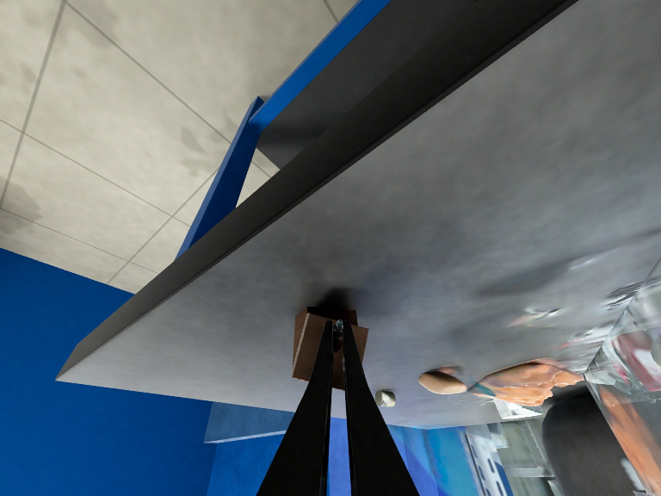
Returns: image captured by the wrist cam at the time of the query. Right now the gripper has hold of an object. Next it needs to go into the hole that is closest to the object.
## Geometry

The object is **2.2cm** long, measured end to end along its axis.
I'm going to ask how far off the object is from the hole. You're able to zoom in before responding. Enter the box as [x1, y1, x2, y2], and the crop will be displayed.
[270, 300, 370, 400]
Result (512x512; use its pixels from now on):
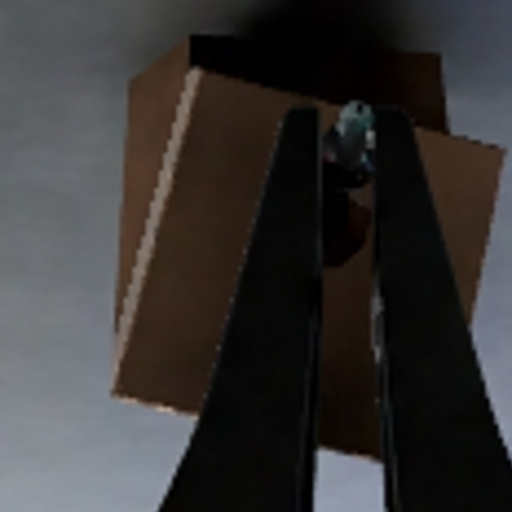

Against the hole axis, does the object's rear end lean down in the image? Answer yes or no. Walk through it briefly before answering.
Leading end at (346, 159)
20 mm back along its center line: (356, 123)
If it were straight, that would be at (384, 173)
The difference has a component of 50.3 px up in the image
At about 11.55 px/mm, that's 50.3 / 11.55 = 4.4 mm
Its rear end leans asin(4.4 / 20) = 13° that way, so its leading end points down in the image
So: No

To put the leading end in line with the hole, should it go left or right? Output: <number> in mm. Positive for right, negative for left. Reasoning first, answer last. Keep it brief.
Leading end at (346, 159), hole at (320, 215)
Gap along the axis ≈ 6.6 mm
Pushed straight in, it lands at (336, 156)
Its miss has a component of 16.7 px right
Scale that way ≈ 9.06 px/mm
Offset = 16.7 / 9.06 = 1.8 mm
So: -1.8

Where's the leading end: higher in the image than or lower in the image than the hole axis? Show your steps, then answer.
Leading end at (346, 159), hole at (320, 215)
Gap along the axis ≈ 6.6 mm
Pushed straight in, it lands at (336, 156)
Its miss has a component of 59.6 px up in the image
Scale that way ≈ 9.63 px/mm
Offset = 59.6 / 9.63 = 6.2 mm
So: Higher

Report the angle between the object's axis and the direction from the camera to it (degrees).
9°
